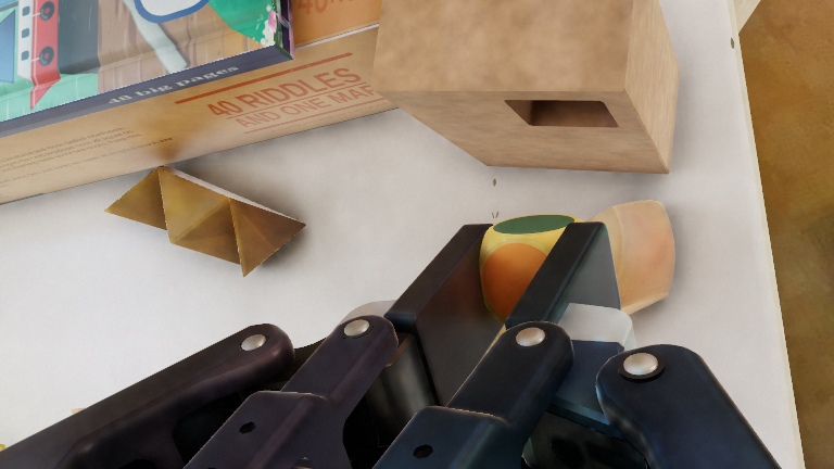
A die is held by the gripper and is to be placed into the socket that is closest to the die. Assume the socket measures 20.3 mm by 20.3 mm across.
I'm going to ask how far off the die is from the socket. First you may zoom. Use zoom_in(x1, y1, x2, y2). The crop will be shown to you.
zoom_in(420, 50, 690, 320)
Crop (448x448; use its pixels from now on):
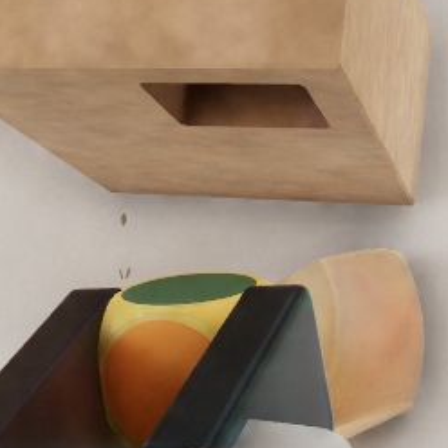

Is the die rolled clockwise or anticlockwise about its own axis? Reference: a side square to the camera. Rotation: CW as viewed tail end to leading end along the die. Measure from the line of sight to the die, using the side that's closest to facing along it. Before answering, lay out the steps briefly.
Across its leading end, its midline runs from (116, 289) to (264, 287)
Square to the camera, that would run from (109, 296) to (268, 280)
So it's rolled about 22° anticlockwise
=> Anticlockwise

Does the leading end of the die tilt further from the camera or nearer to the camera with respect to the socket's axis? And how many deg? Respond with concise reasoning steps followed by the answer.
If it were straight, the die would be seen about 83° from end-on
It's seen about 103° from end-on
Its tail end leans 103 - 83 = 20° further from the camera, so its leading end points nearer to the camera
=> 20 degrees nearer

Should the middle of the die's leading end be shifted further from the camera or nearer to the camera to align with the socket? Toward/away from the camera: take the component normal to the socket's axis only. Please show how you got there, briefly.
Leading end at (188, 288), socket at (237, 106)
Gap along the axis ≈ 24.2 mm
Pushed straight in, it lands at (210, 95)
Its miss has a component of 8.6 px nearer to the camera
Scale that way ≈ 2.12 px/mm
Offset = 8.6 / 2.12 = 4.1 mm
=> Further

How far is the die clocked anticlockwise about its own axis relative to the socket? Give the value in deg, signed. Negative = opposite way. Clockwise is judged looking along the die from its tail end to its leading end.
5

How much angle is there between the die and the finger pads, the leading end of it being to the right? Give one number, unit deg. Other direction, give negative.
1
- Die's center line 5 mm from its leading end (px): (192, 327)
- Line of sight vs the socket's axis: 75 degrees
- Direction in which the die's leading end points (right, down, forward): [-0.13, -0.97, -0.22]
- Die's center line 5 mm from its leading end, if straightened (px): (183, 328)
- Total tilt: 23 degrees
